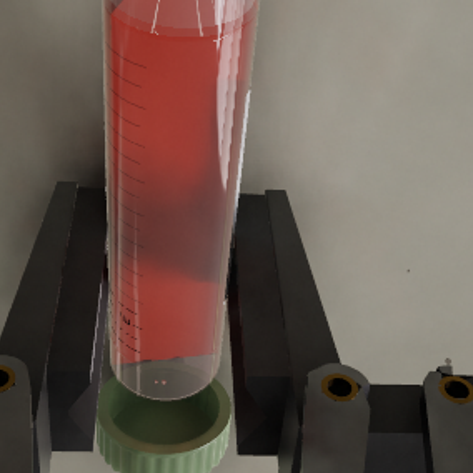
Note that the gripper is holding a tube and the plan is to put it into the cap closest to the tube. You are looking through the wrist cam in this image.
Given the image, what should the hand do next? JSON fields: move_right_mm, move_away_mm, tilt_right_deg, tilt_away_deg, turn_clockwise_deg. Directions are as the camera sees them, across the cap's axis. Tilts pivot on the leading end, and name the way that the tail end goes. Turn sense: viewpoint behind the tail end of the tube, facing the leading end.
{"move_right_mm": 0.3, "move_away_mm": -4.0, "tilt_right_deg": 0, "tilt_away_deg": 13, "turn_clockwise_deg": 0}
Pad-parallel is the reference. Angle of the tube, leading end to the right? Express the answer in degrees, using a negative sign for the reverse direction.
0
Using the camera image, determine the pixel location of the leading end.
[165, 356]
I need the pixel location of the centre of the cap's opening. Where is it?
[164, 404]
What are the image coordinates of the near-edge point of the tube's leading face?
[163, 402]
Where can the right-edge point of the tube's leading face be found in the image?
[220, 358]
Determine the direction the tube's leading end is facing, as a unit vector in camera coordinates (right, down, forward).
[-0.07, 0.73, 0.67]
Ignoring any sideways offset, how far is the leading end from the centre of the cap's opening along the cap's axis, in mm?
12 mm
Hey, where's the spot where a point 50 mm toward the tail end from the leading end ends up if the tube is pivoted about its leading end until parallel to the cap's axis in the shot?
[173, 179]
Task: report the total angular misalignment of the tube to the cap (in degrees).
13°
